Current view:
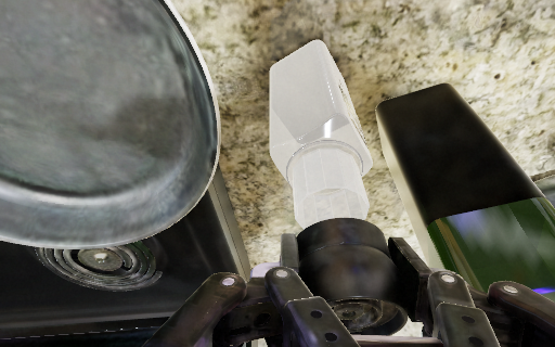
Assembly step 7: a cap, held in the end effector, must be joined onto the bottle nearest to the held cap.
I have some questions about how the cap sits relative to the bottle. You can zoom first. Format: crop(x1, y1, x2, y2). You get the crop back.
crop(240, 107, 480, 347)
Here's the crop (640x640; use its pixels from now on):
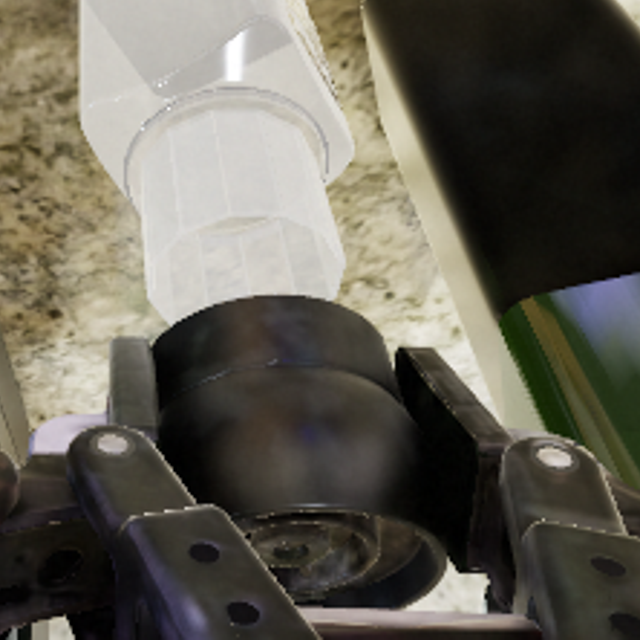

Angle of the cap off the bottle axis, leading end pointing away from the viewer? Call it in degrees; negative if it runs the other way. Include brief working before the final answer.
If it were straight, the cap would be seen about 55° from end-on
It's seen about 56° from end-on
Its tail end leans 56 - 55 = 1° away from the viewer, so its leading end points toward the viewer
Final answer: -1

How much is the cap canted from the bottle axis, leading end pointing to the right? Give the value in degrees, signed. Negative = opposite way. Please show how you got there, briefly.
Leading end at (262, 372)
30 mm back along its center line: (286, 523)
If it were straight, that would be at (289, 523)
The difference has a component of 2.6 px to the left
At about 6.06 px/mm, that's 2.6 / 6.06 = 0.4 mm
Its tail end leans asin(0.4 / 30) = 1° that way, so its leading end points to the right
Final answer: +1

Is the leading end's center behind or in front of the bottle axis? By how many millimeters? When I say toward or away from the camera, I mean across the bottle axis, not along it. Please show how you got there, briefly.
Leading end at (262, 372), bottle at (244, 280)
Gap along the axis ≈ 21.5 mm
Pushed straight on, it lands at (247, 286)
Its miss has a component of 6.8 px away from the viewer
Scale that way ≈ 3.13 px/mm
Offset = 6.8 / 3.13 = 2.2 mm
Final answer: Behind, 2.2 mm

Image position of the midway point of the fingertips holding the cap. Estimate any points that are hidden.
(267, 380)

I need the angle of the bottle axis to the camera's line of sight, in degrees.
50°
